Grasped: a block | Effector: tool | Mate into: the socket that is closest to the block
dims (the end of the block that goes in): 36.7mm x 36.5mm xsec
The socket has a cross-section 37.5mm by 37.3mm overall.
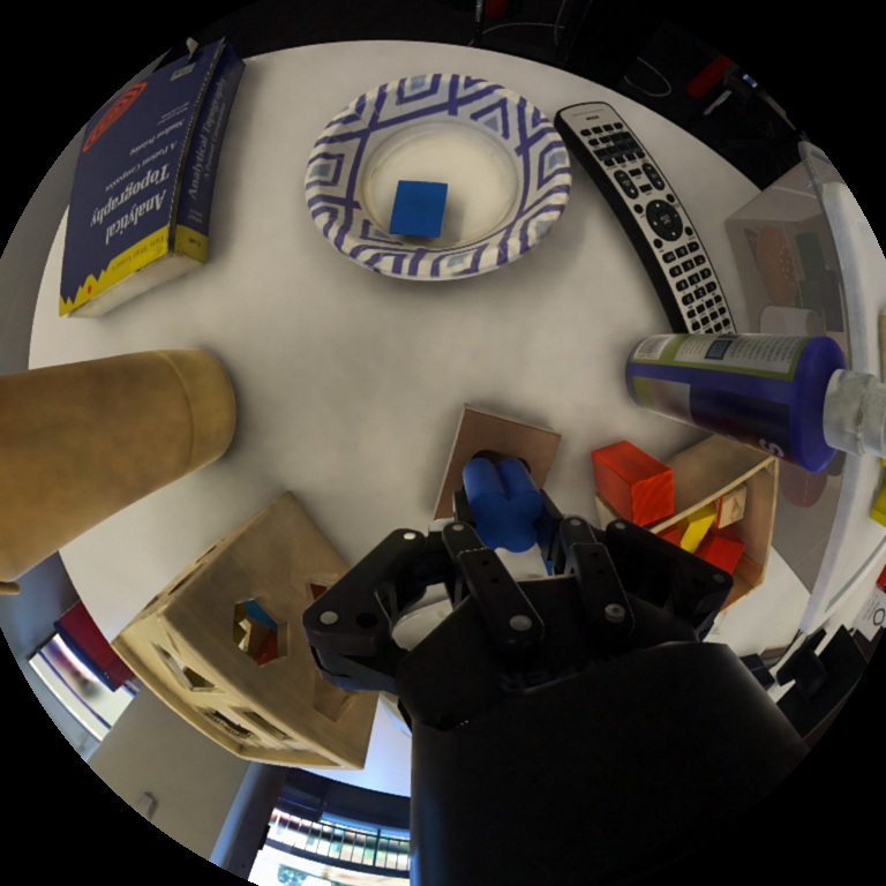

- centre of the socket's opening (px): [496, 483]
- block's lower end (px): [493, 486]
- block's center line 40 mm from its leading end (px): [505, 525]
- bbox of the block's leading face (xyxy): [460, 457, 527, 513]
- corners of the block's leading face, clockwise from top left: [463, 457], [527, 457], [519, 512], [460, 513]
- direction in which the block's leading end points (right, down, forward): [-0.02, -0.35, 0.94]
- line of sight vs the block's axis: 29°
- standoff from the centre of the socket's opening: 4.5 mm
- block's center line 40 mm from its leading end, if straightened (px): [501, 519]
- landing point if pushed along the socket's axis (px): [492, 483]
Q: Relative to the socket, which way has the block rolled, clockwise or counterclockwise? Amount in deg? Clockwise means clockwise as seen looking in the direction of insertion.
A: counterclockwise, 13°
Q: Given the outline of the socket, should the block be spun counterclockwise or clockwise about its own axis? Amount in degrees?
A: clockwise, 13°
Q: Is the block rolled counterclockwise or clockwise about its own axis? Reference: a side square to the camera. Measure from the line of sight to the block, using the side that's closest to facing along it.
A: clockwise
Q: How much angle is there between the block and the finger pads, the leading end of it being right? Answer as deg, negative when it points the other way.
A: 0
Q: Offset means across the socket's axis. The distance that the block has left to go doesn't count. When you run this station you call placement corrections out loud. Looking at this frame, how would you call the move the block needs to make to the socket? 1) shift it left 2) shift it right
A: 2
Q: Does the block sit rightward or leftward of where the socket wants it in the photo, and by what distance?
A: Leftward, 2.2 mm
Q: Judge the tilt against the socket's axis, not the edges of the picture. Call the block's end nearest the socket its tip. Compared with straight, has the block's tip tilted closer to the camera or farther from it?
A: Closer to the camera.
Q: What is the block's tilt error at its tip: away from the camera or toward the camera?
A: The tip is off by 6° toward the camera.
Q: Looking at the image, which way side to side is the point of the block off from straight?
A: Left
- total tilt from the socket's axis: 6°
